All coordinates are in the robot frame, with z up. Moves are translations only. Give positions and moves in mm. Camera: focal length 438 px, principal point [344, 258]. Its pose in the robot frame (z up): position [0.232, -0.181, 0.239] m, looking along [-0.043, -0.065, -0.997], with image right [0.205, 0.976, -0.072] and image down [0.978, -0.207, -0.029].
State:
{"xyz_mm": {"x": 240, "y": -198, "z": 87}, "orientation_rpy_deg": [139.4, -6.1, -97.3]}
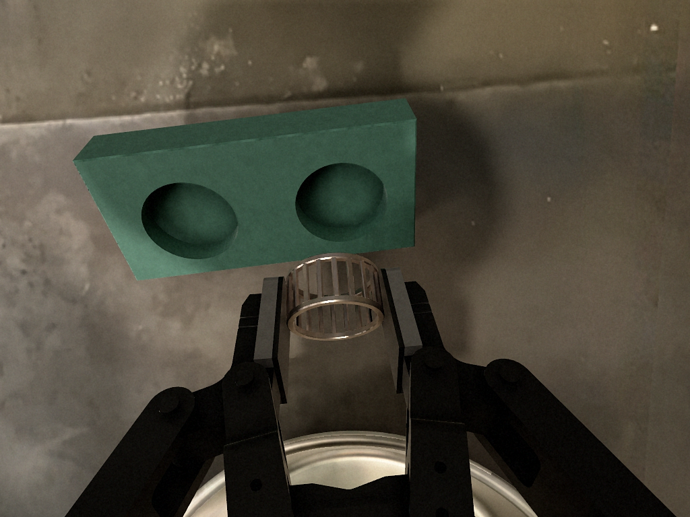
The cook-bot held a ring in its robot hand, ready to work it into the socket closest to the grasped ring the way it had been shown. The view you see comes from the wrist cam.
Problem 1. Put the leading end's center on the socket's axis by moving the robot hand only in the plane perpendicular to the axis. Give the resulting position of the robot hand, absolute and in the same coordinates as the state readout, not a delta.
{"x": 236, "y": -190, "z": 91}
